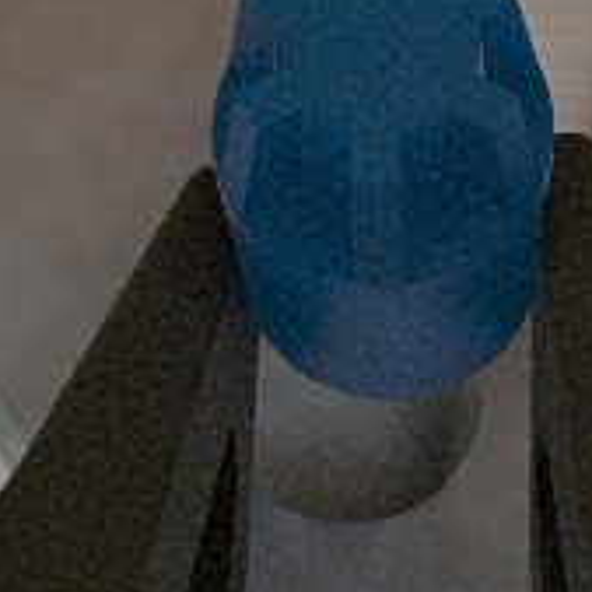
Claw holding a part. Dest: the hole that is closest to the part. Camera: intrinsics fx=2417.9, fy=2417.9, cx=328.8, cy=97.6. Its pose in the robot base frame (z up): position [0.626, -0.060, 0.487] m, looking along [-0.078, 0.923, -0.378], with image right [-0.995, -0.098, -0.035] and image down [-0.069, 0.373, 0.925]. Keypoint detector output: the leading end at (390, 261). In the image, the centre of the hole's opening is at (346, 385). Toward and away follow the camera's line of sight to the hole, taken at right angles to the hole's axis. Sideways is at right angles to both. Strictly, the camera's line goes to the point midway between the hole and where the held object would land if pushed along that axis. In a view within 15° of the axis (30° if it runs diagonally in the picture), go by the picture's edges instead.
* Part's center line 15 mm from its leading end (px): (384, 158)
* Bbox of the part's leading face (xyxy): [242, 126, 539, 403]
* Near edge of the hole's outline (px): (296, 513)
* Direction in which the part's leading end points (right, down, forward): [0.05, 0.43, 0.90]
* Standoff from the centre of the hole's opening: 27.6 mm
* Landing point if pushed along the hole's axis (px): (342, 382)
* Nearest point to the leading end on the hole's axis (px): (394, 264)

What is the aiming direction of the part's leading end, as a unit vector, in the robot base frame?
[-0.14, 0.99, 0.06]

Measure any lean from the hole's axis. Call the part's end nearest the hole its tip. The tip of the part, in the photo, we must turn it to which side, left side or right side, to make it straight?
left

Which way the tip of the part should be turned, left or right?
It should be turned to the left.

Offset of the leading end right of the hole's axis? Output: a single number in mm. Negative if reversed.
-0.3

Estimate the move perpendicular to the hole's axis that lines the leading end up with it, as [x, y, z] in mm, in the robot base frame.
[-0.3, 0.0, 0.2]

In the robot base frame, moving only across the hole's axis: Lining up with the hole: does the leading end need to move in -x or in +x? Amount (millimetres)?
-x, 0.3 mm
